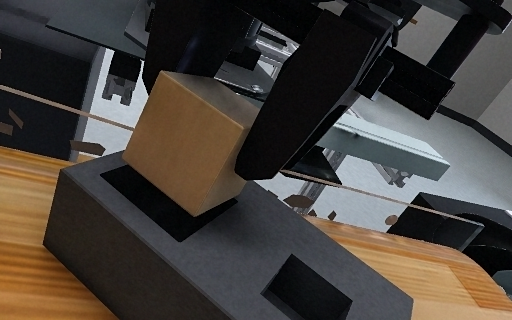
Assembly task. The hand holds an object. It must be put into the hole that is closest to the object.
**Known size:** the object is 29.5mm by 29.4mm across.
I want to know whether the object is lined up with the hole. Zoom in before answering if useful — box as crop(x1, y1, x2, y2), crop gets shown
crop(40, 50, 310, 320)
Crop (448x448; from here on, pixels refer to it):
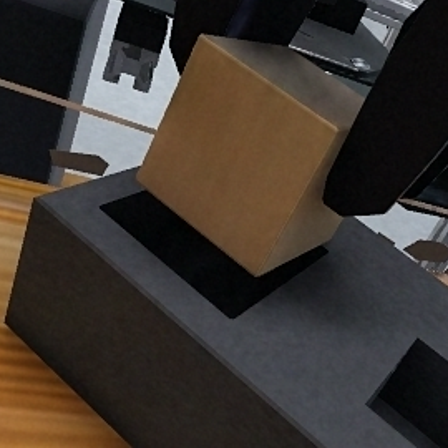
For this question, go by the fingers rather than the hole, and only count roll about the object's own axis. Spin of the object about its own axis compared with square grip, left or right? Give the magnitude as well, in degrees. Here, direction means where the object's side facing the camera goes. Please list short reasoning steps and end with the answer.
Across its lower end, its midline runs from (185, 171) to (297, 258)
Square in the fingers, that would run from (185, 171) to (296, 258)
So it's rolled about 1° right
Answer: 1° right
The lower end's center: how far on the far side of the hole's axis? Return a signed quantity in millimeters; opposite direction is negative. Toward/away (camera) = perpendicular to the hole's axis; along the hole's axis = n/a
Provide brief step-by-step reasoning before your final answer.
Lower end at (239, 213), hole at (223, 231)
Gap along the axis ≈ 3.4 mm
Pushed straight in, it lands at (233, 226)
Its miss has a component of 8.3 px to the far side
Scale that way ≈ 3.04 px/mm
Offset = 8.3 / 3.04 = 2.7 mm
Answer: 2.7
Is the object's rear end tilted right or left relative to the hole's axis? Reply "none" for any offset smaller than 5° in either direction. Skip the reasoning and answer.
none
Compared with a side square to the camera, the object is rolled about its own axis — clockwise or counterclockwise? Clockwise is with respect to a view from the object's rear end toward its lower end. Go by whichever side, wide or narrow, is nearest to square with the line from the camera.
clockwise
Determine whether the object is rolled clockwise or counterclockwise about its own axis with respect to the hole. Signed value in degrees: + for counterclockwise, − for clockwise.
0
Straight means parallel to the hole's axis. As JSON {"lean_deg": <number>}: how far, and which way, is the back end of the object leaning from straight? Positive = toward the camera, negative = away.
{"lean_deg": -8}
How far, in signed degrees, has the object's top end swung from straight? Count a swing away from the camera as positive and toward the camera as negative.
+8°
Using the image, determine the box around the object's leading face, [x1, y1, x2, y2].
[132, 163, 330, 279]
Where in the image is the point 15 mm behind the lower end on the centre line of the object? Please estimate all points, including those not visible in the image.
(273, 149)
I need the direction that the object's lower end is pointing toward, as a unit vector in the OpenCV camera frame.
[-0.48, 0.82, 0.32]
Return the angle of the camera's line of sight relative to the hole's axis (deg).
54
